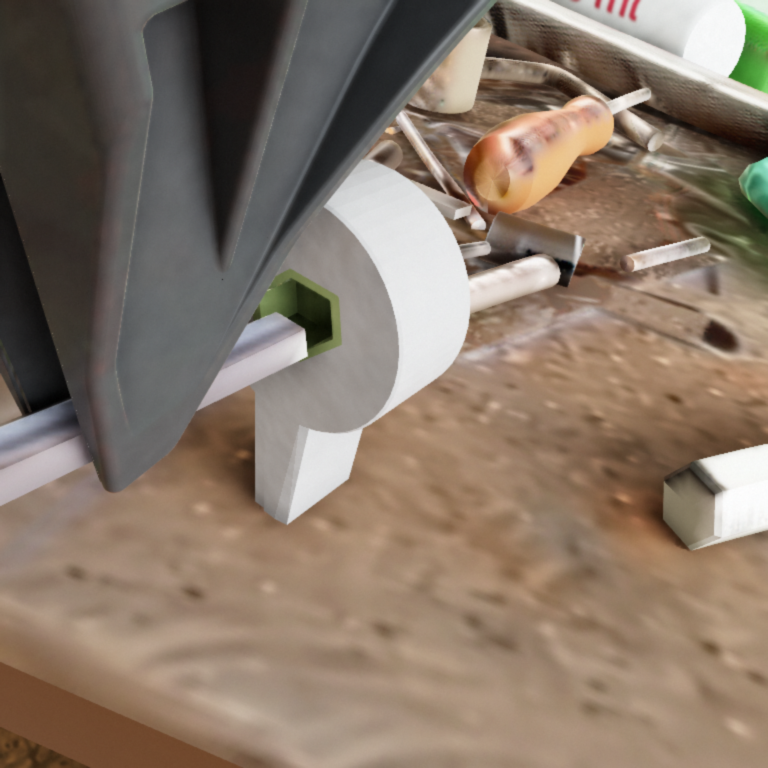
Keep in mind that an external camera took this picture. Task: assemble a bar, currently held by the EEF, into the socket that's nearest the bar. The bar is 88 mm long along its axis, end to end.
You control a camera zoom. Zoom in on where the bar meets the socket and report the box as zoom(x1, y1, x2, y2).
zoom(230, 270, 400, 440)
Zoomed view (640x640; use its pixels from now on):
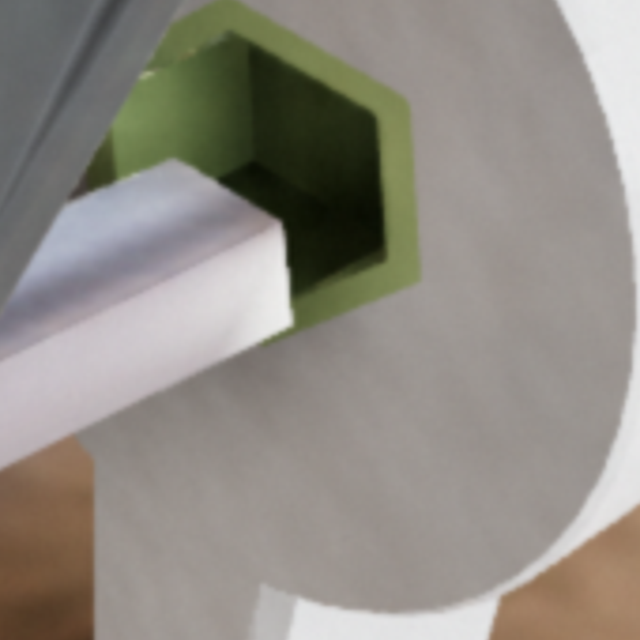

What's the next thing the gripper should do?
Swing the bar's rear end 2° toward the bottom of the picture and 3° away from the viewer, pivoting on its leading end. Move the bar 2.3 mm toward the top of the picture and 2.5 mm toward the viewer. Then push it straight in.
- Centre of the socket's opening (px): (244, 175)
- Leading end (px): (198, 253)
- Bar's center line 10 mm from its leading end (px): (52, 319)
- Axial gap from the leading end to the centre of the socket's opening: 2.8 mm
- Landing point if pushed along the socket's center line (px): (237, 233)
